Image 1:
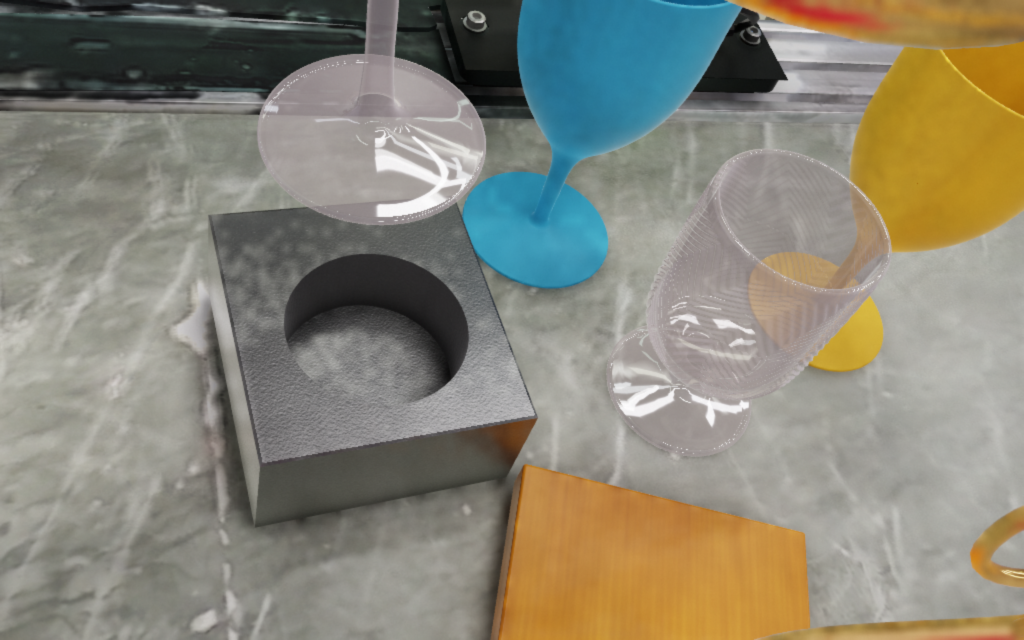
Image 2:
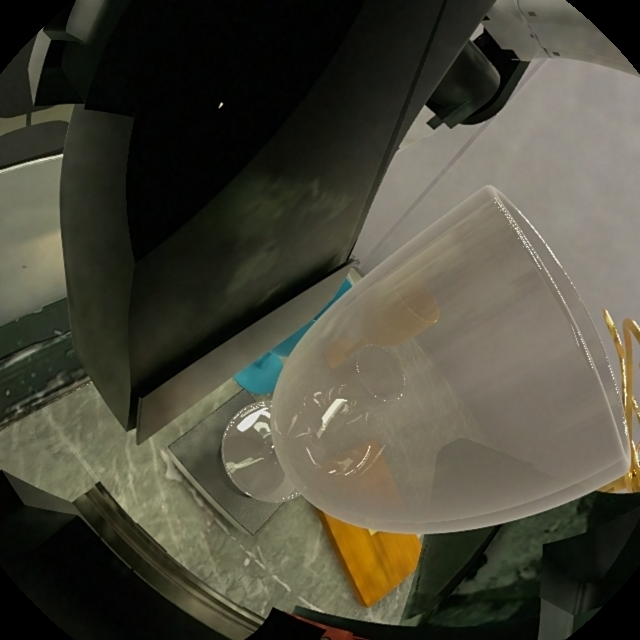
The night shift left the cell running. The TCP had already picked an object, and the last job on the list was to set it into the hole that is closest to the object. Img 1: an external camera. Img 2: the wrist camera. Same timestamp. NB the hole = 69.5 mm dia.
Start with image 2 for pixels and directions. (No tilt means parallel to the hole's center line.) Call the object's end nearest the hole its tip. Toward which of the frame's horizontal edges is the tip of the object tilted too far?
Toward the top edge
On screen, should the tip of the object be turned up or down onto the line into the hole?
down
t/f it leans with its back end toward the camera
true
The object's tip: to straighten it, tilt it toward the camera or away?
Toward, by 4°.
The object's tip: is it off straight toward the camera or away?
Away, by 4°.
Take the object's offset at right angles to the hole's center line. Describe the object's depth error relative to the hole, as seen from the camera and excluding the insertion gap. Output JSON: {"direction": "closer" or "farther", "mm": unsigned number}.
{"direction": "closer", "mm": 14}
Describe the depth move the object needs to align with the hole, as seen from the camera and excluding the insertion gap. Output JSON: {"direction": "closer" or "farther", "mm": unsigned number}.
{"direction": "farther", "mm": 14}
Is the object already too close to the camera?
Yes
